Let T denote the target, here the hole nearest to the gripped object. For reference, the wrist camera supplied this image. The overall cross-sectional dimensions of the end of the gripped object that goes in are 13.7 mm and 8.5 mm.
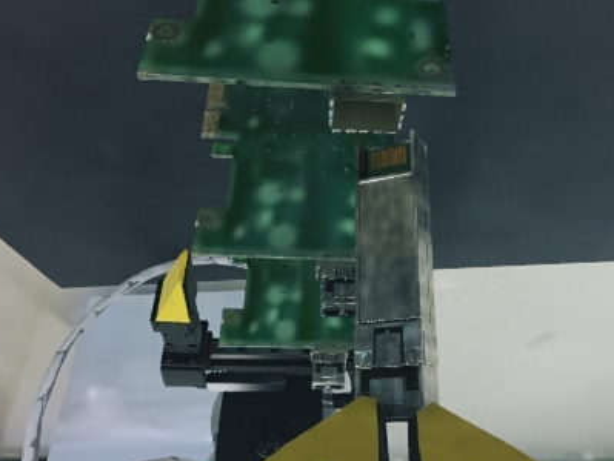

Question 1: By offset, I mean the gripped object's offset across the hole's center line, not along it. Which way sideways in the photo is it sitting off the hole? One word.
right
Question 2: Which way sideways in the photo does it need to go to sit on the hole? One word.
left
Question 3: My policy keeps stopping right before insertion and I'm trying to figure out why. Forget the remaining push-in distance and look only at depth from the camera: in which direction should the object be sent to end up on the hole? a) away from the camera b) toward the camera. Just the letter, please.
b
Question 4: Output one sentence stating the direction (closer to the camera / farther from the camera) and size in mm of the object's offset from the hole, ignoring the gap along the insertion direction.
The object is 7.0 mm farther from the camera.
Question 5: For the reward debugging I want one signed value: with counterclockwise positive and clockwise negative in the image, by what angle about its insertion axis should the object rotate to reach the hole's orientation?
-30°
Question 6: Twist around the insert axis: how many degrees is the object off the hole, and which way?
30°, counterclockwise
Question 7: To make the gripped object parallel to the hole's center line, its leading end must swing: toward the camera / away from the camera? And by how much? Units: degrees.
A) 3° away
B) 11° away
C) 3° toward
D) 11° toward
B
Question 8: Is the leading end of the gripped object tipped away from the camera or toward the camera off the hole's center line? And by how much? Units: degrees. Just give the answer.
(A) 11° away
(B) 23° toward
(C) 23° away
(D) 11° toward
D
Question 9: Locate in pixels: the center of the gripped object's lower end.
[390, 140]
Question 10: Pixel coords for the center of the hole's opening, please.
[366, 116]
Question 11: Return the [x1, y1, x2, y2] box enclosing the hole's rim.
[331, 98, 403, 132]
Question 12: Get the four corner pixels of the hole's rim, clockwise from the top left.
[334, 98], [403, 102], [396, 132], [331, 129]
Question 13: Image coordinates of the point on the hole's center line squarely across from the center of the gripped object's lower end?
[366, 120]
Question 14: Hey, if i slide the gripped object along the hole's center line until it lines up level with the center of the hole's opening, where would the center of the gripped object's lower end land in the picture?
[390, 136]
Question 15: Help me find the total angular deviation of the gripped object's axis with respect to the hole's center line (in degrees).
11°
